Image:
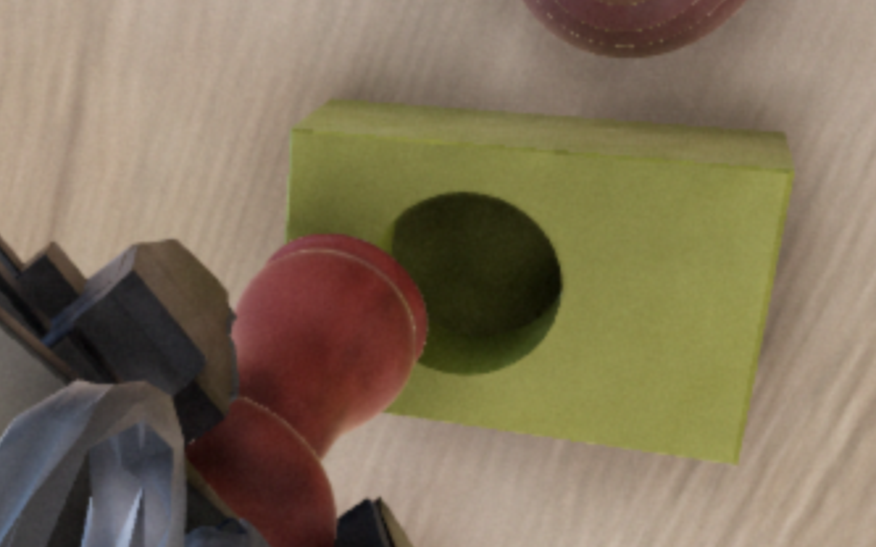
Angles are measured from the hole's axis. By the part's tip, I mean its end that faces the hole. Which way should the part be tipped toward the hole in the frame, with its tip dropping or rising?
dropping

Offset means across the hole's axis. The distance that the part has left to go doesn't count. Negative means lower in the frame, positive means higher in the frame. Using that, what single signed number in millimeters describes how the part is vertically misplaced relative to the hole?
-2 mm

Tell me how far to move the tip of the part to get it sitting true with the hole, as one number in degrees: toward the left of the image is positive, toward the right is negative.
5°

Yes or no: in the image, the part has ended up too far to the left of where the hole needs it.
Yes
